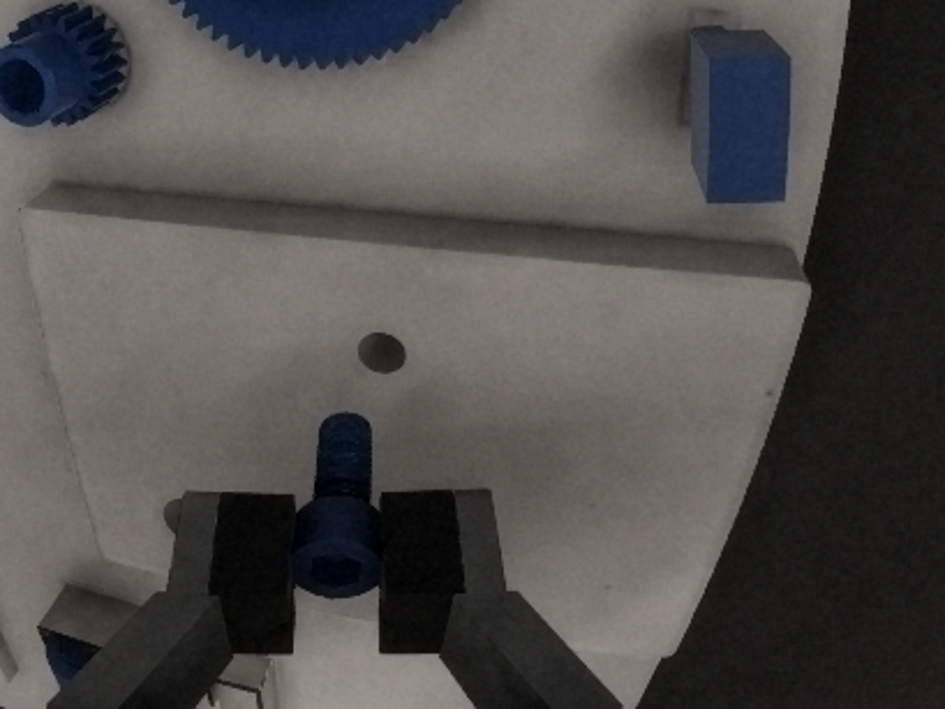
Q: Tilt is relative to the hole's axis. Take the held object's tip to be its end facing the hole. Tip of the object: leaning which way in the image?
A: Left
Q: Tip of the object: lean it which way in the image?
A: Right
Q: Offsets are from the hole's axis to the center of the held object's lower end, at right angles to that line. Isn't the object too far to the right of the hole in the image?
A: No
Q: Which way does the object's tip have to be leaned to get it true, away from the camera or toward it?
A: Toward
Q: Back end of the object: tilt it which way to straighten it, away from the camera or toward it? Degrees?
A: Away from the camera, 2.7°
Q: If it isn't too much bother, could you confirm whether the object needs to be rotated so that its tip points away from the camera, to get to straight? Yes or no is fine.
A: No
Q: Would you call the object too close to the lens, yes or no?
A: Yes
